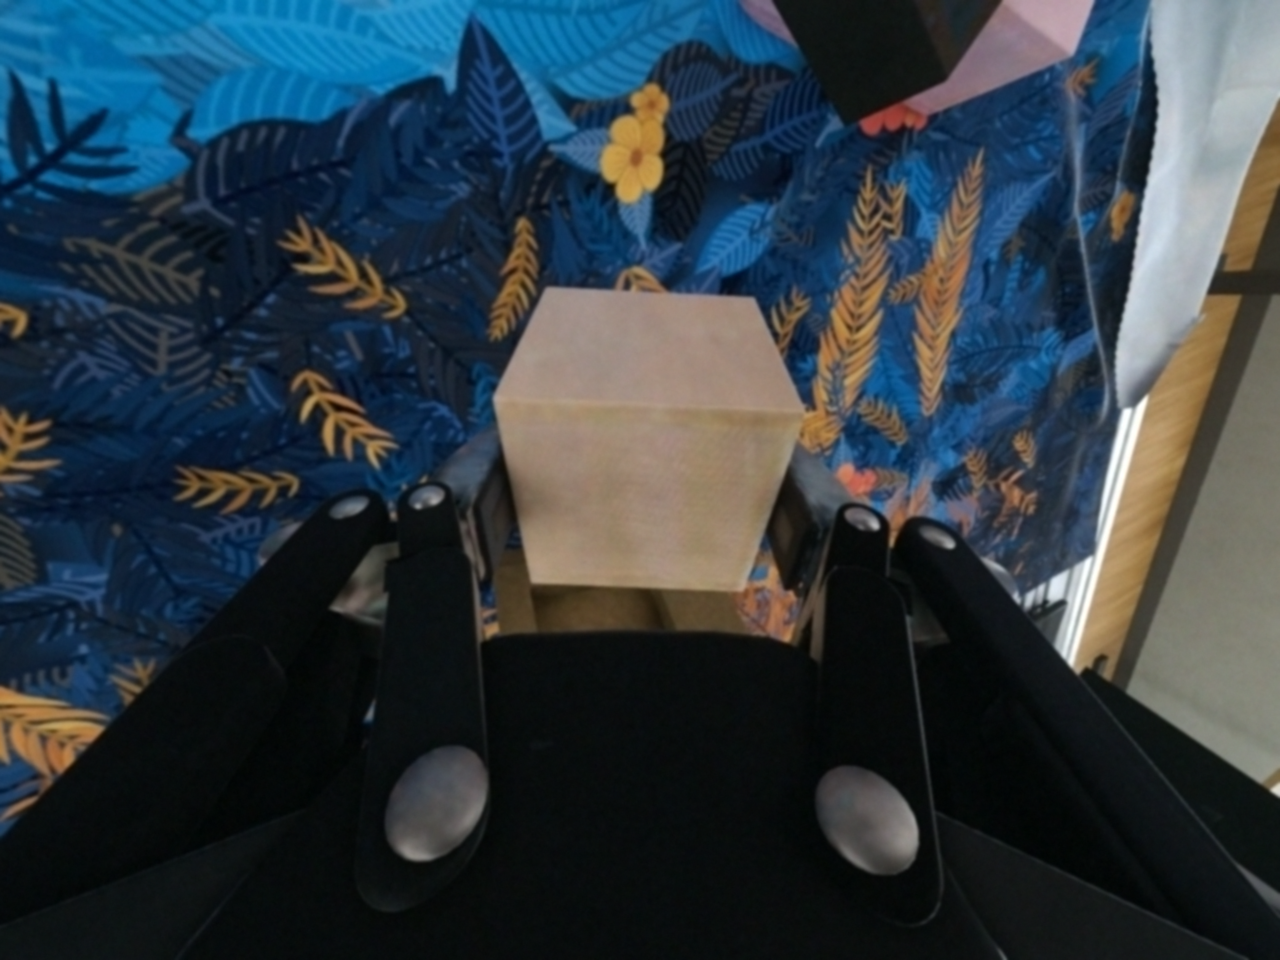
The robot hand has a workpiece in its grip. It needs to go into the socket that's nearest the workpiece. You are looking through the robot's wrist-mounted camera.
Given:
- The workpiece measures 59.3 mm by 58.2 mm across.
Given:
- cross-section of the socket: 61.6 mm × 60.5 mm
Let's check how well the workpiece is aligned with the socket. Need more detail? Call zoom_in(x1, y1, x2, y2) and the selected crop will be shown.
zoom_in(400, 200, 1060, 860)
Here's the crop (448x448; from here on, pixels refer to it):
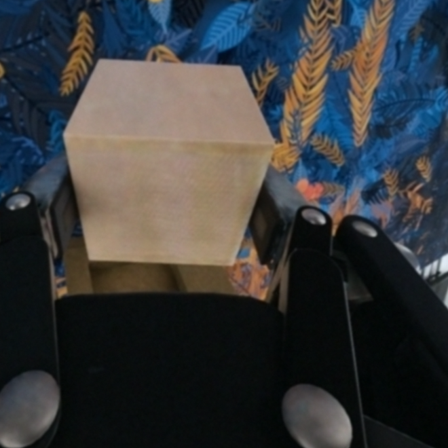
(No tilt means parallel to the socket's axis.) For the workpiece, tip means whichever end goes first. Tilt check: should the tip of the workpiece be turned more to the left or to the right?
left
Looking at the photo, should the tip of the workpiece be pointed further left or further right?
It should be pointed further left.
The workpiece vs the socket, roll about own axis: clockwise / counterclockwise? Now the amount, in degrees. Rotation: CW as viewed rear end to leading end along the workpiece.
19.9° clockwise
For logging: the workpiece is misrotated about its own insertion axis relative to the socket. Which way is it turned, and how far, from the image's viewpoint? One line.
clockwise 19.9 degrees
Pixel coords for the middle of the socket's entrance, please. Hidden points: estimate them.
[142, 293]
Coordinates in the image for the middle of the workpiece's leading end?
[162, 211]
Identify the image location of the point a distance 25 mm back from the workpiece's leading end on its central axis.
[165, 171]
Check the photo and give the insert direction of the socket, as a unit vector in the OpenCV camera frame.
[-0.16, 0.70, 0.69]
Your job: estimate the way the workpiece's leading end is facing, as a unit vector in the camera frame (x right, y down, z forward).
[-0.04, 0.74, 0.68]
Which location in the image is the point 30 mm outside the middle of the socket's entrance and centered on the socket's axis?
[147, 269]
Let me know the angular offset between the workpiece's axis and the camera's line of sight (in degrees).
43.4
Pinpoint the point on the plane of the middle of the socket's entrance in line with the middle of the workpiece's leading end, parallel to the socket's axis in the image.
[142, 292]
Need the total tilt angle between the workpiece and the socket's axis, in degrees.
7.1
